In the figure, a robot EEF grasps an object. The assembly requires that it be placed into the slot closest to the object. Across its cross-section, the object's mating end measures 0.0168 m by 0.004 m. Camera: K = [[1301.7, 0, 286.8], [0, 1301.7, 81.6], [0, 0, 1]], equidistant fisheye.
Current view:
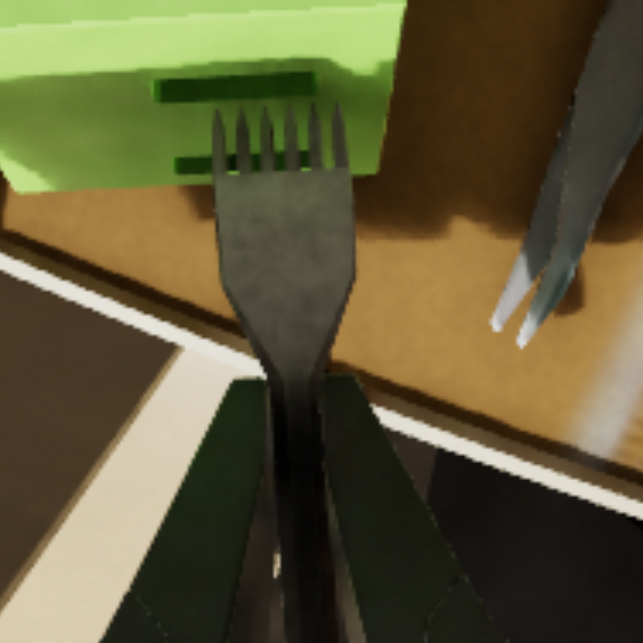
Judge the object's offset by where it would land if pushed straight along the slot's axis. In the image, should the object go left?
Yes
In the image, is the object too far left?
No
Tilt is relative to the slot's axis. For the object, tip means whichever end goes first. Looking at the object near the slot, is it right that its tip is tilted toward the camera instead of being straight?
Yes
